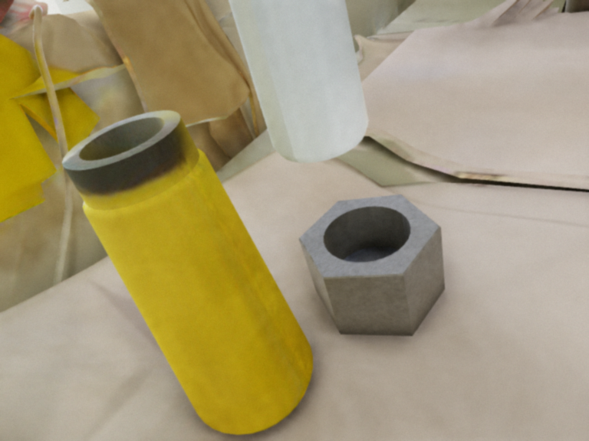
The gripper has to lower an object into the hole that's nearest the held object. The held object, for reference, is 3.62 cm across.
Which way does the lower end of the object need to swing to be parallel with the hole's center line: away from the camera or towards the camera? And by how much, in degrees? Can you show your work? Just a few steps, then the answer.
If it were straight, the object would be seen about 66° from end-on
It's seen about 62° from end-on
Its rear end leans 66 - 62 = 4° towards the camera, so its lower end points away from the camera
Final answer: 4° towards
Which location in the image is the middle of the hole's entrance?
(365, 232)
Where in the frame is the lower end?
(321, 137)
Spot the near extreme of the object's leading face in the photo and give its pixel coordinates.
(325, 161)
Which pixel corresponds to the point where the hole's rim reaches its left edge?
(323, 241)
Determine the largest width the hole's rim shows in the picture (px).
88
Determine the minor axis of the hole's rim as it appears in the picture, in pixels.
54
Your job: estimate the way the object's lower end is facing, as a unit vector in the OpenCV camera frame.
[0.26, 0.74, 0.62]
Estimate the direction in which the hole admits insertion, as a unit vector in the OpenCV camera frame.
[0.26, 0.78, 0.57]
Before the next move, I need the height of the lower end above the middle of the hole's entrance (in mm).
47.2
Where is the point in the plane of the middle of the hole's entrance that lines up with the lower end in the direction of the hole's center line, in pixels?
(344, 233)
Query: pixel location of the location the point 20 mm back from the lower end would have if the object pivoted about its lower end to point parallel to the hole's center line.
(308, 85)
